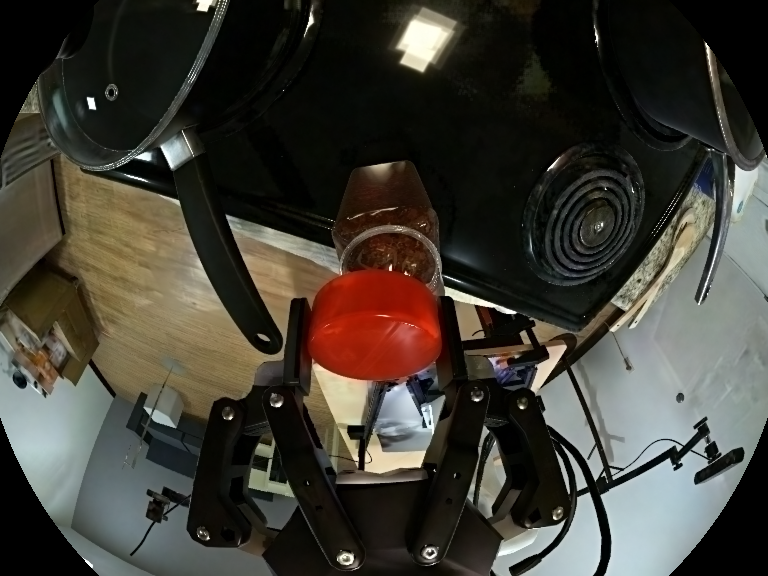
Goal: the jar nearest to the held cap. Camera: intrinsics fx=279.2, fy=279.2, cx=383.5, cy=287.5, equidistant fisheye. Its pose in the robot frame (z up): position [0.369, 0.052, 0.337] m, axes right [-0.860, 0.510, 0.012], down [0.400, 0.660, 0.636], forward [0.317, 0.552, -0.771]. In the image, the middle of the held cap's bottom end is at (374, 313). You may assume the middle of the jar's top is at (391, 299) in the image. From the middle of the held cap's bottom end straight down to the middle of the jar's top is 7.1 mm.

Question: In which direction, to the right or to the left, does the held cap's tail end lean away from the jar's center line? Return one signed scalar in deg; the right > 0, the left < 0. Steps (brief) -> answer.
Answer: Leading end at (374, 313)
20 mm back along its center line: (374, 352)
If it were straight, that would be at (373, 348)
The difference has a component of 0.2 px to the right
At about 2.46 px/mm, that's 0.2 / 2.46 = 0.1 mm
Its tail end leans asin(0.1 / 20) = 0° that way
=> 0
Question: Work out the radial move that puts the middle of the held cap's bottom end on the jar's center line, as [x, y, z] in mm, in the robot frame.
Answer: [-7.8, 2.5, 0.0]
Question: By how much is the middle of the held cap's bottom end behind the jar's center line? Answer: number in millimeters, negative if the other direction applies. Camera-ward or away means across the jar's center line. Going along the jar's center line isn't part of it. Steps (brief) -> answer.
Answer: Leading end at (374, 313), jar at (391, 299)
Gap along the axis ≈ 7.1 mm
Pushed straight on, it lands at (374, 302)
Its miss has a component of 2.7 px away from the viewer
Scale that way ≈ 1.58 px/mm
Offset = 2.7 / 1.58 = 1.7 mm
=> 1.7
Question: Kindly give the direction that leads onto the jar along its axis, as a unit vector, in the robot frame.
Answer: [0.00, 0.00, -1.00]
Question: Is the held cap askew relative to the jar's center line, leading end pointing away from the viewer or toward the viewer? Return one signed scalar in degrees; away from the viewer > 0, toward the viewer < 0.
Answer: -8
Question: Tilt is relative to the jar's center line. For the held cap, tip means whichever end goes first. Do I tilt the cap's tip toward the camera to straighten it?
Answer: No.
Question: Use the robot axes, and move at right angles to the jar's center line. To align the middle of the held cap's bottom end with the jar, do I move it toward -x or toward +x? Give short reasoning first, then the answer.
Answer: Move to the right ≈ 8.0 mm, along [-0.86, 0.50, 0.00]
Move away from the viewer ≈ -1.7 mm, along [0.50, 0.86, 0.00]
x: 8.0 × -0.86 + -1.7 × 0.5 = -7.7 mm
=> -x
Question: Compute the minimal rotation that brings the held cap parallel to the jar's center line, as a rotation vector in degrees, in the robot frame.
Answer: [7, -4, 0]
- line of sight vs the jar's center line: 42°
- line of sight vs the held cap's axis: 53°
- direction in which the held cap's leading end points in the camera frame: [-0.02, -0.74, 0.67]
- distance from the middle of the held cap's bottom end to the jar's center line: 8.2 mm
